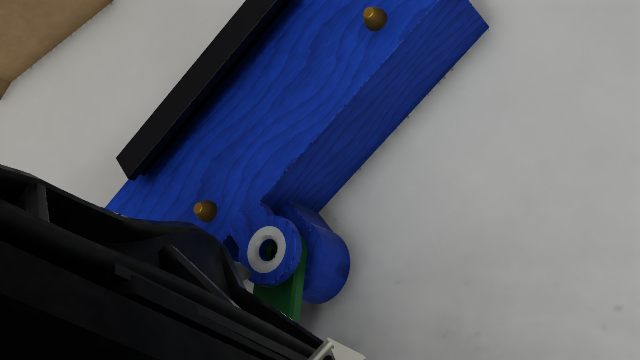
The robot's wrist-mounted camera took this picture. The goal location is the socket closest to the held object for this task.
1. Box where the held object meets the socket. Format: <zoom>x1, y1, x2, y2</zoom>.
<zoom>190, 220, 310, 340</zoom>
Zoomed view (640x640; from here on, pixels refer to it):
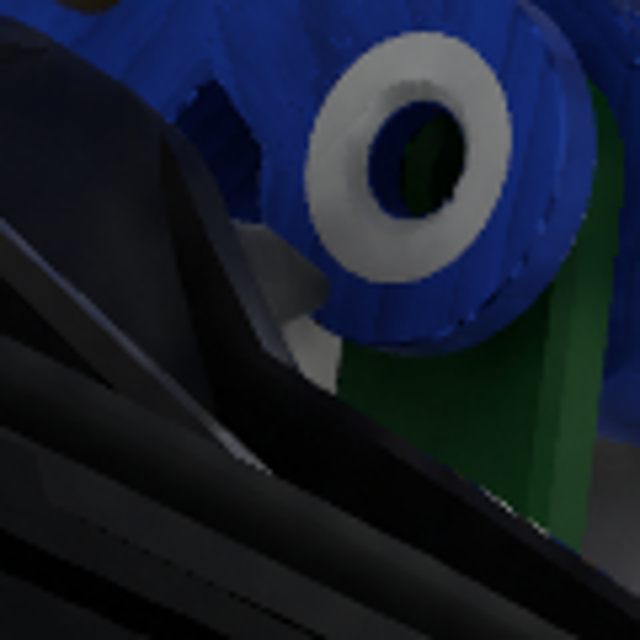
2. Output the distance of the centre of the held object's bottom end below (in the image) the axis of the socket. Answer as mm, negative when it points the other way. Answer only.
9.5
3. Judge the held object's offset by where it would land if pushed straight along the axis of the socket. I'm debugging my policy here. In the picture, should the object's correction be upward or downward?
Upward
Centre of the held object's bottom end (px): (315, 290)
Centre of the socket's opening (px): (406, 156)
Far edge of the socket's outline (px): (355, 142)
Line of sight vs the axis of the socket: 39°
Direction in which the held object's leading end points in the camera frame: [0.51, 0.19, 0.84]
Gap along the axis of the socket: 2.8 mm
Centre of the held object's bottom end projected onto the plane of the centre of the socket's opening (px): (343, 298)
